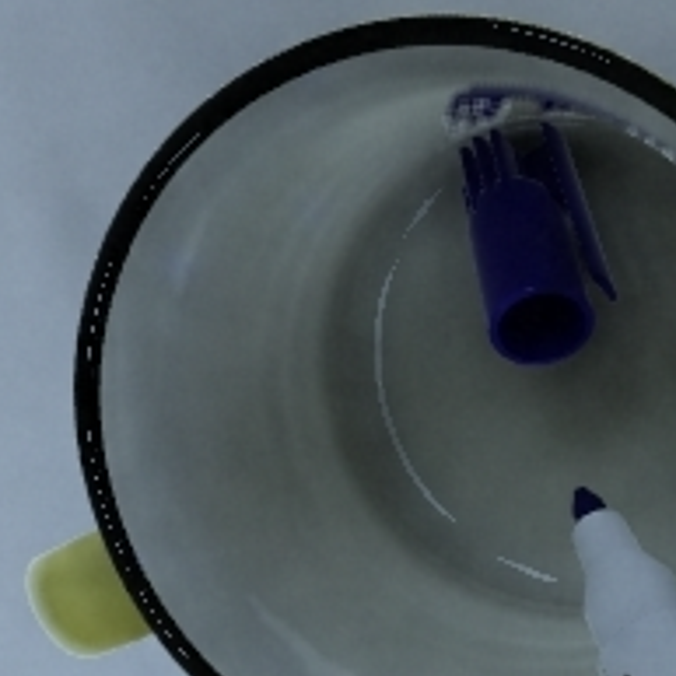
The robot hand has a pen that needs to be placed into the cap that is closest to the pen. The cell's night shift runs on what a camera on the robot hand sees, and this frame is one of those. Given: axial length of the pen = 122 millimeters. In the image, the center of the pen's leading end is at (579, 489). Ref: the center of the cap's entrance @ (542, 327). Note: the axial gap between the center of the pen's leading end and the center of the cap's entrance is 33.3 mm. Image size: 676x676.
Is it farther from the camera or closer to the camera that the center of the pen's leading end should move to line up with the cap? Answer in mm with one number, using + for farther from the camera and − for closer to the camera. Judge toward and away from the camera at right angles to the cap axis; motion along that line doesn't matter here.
1.9
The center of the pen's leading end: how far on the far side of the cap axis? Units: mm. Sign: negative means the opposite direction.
-1.9
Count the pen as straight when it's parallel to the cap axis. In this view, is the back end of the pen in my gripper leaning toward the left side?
No
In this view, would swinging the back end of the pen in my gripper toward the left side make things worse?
No
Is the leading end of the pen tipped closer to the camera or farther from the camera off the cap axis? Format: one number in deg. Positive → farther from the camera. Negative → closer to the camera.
1.6
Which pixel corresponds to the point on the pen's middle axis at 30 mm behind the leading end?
(659, 658)
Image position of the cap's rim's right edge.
(586, 317)
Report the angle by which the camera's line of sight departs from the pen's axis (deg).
49.0°
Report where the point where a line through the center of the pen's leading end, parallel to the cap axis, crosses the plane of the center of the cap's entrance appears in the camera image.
(536, 319)
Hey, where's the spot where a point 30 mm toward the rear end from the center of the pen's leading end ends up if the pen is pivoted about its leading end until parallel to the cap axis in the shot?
(625, 673)
